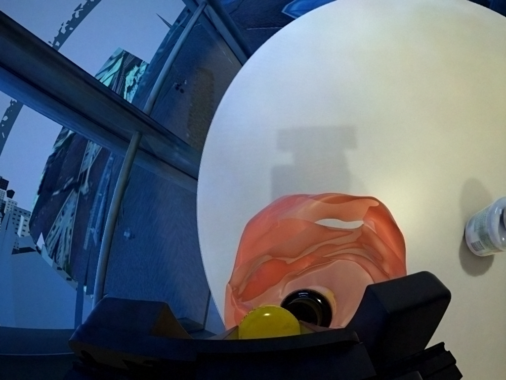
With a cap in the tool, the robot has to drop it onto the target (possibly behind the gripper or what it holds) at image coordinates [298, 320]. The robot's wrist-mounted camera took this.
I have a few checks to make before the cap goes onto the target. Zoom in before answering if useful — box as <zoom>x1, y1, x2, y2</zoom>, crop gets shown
<zoom>200, 240, 340, 380</zoom>
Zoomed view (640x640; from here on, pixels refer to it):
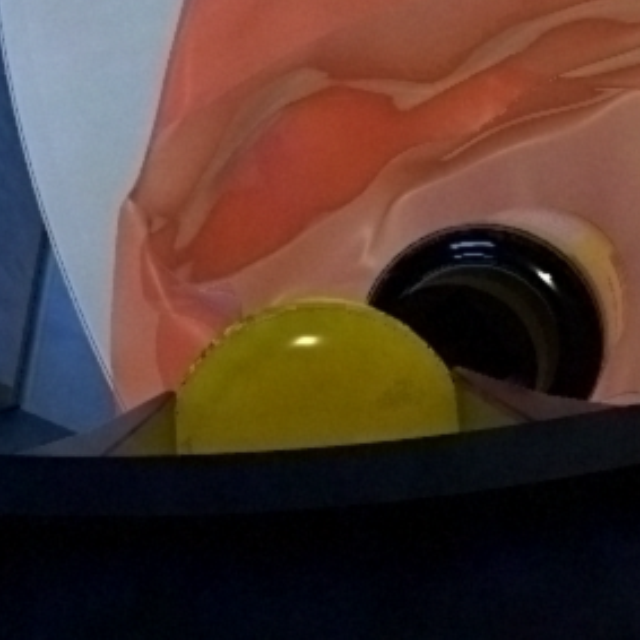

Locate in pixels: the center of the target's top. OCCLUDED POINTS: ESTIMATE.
[448, 369]

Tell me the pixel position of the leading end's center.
[317, 426]

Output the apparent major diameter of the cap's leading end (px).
275

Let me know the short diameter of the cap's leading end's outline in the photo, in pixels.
251

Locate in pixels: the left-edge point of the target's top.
[360, 367]

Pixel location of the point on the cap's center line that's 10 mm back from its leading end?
[318, 441]

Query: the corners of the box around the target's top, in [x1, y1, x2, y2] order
[361, 282, 538, 453]

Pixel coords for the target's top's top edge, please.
[447, 282]

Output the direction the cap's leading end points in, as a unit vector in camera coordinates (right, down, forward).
[0.05, 0.37, 0.93]

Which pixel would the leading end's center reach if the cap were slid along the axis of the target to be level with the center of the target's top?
[389, 380]

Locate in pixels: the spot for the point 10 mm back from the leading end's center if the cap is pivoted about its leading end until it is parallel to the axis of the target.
[292, 442]

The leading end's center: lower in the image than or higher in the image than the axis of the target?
lower

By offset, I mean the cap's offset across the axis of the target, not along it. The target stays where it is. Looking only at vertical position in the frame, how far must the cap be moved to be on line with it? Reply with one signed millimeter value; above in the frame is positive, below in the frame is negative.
+2.2 mm

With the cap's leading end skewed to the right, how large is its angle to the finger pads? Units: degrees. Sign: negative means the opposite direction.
0

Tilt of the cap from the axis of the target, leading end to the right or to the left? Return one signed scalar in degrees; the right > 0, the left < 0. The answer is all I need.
-21
